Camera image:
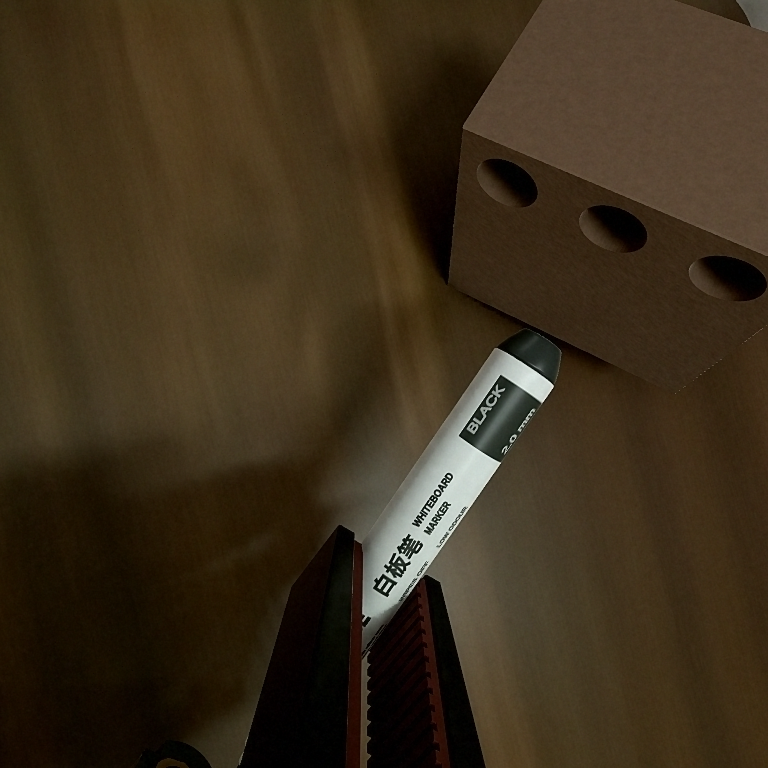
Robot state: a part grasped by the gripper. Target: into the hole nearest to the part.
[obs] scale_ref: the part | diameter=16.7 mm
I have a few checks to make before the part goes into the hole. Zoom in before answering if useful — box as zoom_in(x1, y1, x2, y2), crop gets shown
zoom_in(270, 110, 710, 550)
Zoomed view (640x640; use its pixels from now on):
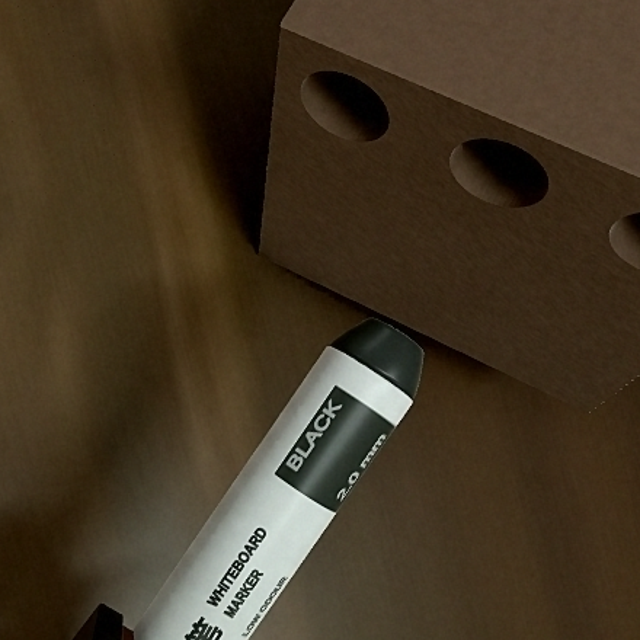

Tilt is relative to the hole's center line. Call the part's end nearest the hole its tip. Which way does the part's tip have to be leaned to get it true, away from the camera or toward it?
Away

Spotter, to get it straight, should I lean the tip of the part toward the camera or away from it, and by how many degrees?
Away from the camera, 18°

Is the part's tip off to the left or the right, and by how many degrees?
The right, 7°

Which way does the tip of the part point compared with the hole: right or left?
Right

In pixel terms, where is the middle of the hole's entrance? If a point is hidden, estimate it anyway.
(497, 174)

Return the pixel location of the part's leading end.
(397, 333)

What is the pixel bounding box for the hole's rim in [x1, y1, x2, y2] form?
[449, 138, 548, 207]

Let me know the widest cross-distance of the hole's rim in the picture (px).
103 px

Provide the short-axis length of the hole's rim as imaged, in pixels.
62 px

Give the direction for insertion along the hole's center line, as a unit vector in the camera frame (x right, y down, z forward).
[0.50, -0.83, 0.24]

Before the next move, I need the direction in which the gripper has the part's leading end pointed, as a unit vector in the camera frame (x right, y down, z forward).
[0.55, -0.83, -0.08]

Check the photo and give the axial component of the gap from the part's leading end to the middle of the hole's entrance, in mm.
35.3 mm

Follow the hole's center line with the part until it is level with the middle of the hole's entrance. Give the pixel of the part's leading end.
(485, 167)

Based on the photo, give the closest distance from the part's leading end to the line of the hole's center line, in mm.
2.4 mm
